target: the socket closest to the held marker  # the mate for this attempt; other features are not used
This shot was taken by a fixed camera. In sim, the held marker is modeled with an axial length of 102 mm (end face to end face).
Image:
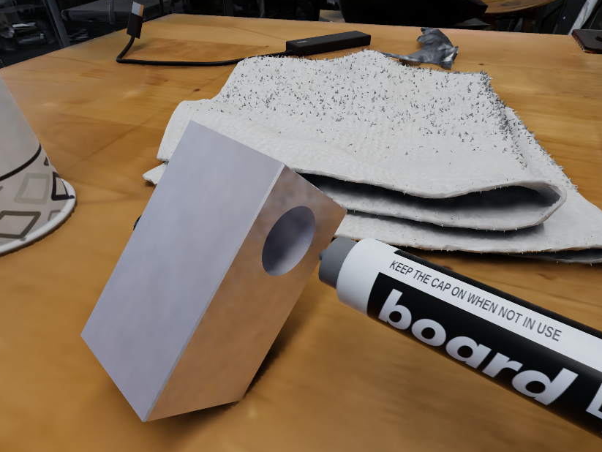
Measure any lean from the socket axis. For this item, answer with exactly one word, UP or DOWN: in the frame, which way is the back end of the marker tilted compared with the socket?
UP

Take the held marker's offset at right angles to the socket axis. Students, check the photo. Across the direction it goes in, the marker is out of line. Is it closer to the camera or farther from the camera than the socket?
Farther

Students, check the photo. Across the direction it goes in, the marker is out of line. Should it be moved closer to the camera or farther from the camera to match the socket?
Closer

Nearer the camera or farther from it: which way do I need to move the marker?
Nearer the camera.
